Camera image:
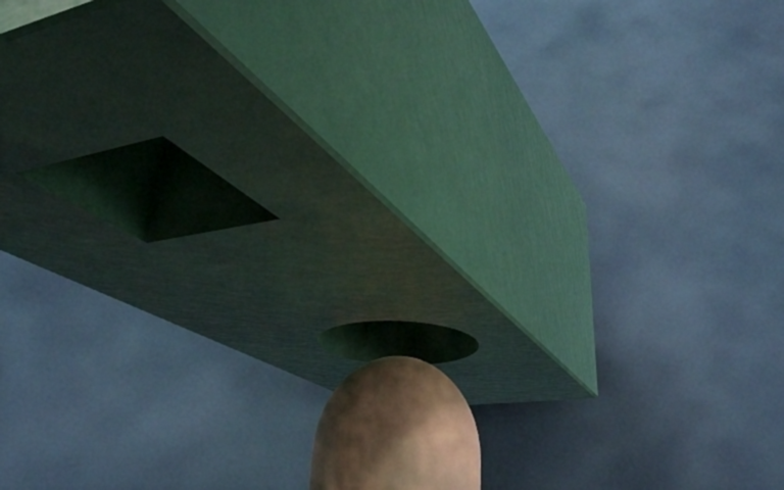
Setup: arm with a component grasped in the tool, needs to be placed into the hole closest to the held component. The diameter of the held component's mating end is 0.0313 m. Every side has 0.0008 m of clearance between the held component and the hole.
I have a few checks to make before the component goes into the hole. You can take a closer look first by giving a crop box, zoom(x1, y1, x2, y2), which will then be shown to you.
zoom(300, 170, 620, 490)
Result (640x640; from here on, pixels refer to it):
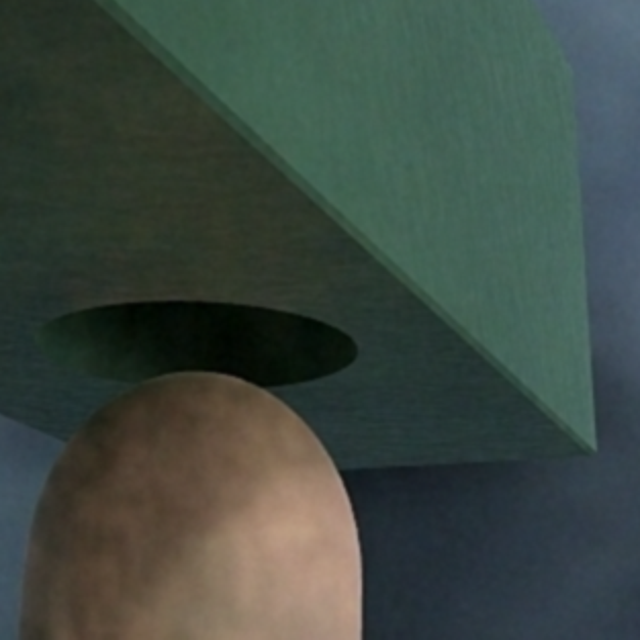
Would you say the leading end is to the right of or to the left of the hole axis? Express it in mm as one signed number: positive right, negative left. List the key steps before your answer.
Leading end at (202, 380), hole at (196, 349)
Gap along the axis ≈ 4.1 mm
Pushed straight in, it lands at (203, 340)
Its miss has a component of 7.2 px right
Scale that way ≈ 9.91 px/mm
Offset = 7.2 / 9.91 = 0.7 mm
Final answer: +0.7
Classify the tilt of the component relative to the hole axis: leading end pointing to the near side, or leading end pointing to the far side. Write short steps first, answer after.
If it were straight, the component would be seen about 76° from end-on
It's seen about 69° from end-on
Its rear end leans 76 - 69 = 7° to the near side, so its leading end points to the far side
Final answer: Far side
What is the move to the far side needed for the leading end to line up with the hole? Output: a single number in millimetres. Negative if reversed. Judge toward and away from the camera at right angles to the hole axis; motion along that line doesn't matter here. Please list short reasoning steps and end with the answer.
Leading end at (202, 380), hole at (196, 349)
Gap along the axis ≈ 4.1 mm
Pushed straight in, it lands at (203, 340)
Its miss has a component of 9.2 px to the near side
Scale that way ≈ 2.71 px/mm
Offset = 9.2 / 2.71 = 3.4 mm
Final answer: +3.4
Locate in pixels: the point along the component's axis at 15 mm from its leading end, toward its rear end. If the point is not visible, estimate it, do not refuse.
(194, 530)
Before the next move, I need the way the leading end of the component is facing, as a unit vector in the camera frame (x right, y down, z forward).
[0.06, -0.87, 0.49]
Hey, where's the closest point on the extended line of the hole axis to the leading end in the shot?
(194, 388)
